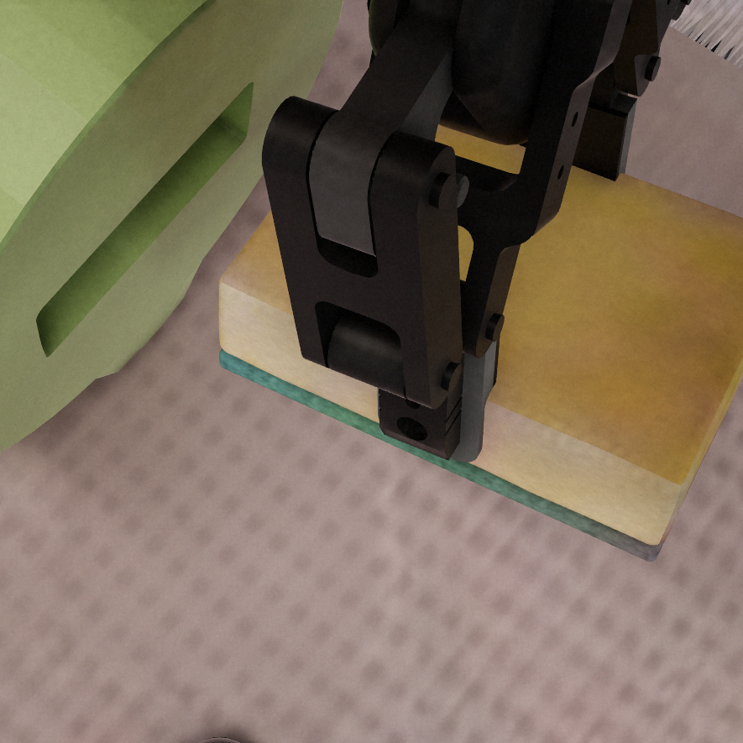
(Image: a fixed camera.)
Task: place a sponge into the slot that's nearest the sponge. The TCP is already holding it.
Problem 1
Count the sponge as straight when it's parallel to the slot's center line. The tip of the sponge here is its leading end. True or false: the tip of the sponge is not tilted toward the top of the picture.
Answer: True

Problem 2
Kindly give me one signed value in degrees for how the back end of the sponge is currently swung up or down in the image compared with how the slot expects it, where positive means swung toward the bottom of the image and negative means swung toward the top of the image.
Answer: -14°

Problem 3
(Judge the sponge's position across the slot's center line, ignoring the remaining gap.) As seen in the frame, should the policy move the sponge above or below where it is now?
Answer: Below

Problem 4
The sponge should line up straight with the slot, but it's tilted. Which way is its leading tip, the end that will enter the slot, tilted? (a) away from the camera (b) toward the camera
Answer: a

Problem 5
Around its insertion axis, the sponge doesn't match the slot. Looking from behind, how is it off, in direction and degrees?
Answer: Clockwise by 15°

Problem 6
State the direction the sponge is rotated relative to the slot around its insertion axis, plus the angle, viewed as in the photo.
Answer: clockwise, 15°

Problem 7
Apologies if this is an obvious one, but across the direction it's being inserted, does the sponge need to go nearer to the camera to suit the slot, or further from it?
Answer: nearer

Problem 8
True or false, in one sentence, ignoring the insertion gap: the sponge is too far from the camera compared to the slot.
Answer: True, it is too far from the camera.
